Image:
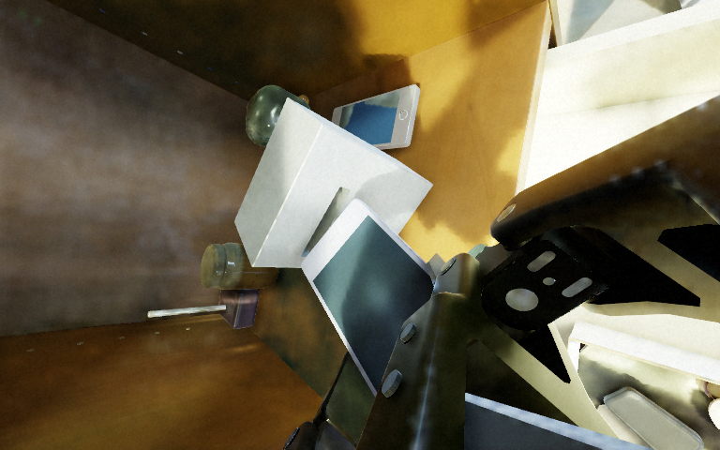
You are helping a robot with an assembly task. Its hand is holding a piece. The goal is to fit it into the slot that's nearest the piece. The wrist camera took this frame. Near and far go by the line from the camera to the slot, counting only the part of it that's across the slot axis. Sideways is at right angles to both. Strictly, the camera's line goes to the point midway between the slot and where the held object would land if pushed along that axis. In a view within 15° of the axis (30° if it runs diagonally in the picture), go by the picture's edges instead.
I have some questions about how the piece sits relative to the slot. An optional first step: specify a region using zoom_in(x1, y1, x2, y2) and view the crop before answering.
zoom_in(260, 140, 490, 370)
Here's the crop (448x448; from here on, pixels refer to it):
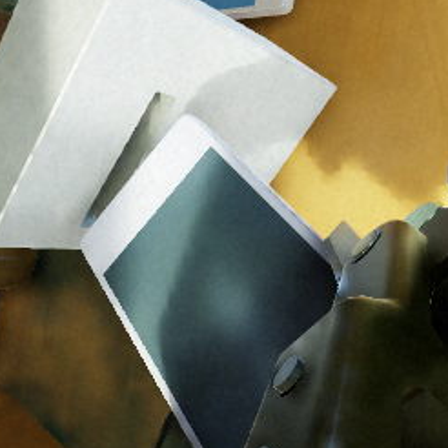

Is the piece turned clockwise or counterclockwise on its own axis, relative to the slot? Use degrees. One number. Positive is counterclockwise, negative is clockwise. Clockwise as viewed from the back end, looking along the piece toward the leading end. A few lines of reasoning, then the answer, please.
Across its leading end, its midline runs from (86, 241) to (191, 115)
Matched to the slot, that would run from (100, 243) to (178, 109)
So it's rolled about 13° clockwise
Answer: -13

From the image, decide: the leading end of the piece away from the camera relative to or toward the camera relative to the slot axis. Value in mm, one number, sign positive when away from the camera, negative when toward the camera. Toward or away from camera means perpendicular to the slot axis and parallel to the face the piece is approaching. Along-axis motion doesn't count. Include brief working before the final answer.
Leading end at (137, 179), slot at (126, 164)
Gap along the axis ≈ 11.9 mm
Pushed straight in, it lands at (120, 157)
Its miss has a component of 9.8 px toward the camera
Scale that way ≈ 2.18 px/mm
Offset = 9.8 / 2.18 = 4.5 mm
Answer: -4.5

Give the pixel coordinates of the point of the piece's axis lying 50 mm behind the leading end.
(235, 305)

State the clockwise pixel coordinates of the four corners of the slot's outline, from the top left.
(156, 90), (177, 97), (101, 228), (78, 227)

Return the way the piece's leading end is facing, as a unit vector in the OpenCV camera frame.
[-0.53, -0.57, 0.62]

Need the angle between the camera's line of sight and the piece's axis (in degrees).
49°

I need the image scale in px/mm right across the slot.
3.1
